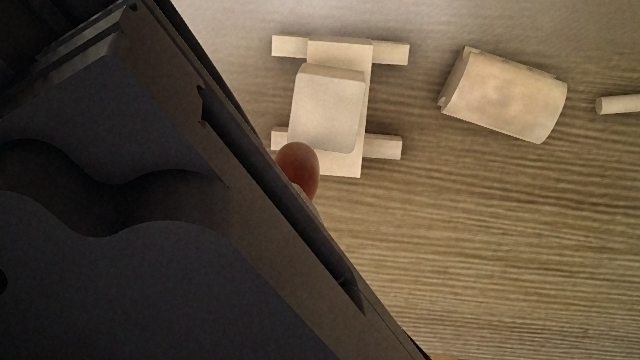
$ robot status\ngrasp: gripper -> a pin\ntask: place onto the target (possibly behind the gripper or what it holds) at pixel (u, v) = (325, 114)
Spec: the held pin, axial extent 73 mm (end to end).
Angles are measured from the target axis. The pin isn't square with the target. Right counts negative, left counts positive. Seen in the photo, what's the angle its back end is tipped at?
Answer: -2°
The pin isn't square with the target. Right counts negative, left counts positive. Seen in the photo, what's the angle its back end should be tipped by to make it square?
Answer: 2°
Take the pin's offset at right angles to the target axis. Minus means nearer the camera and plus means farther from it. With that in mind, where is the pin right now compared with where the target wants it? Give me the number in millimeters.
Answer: +18.9 mm
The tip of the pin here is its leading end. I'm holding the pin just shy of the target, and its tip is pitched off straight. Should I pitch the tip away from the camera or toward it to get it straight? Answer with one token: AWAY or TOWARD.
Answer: AWAY
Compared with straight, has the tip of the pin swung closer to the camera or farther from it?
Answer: closer
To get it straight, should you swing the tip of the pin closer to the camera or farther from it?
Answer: farther
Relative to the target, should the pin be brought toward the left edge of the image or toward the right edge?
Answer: It should be brought toward the right edge.
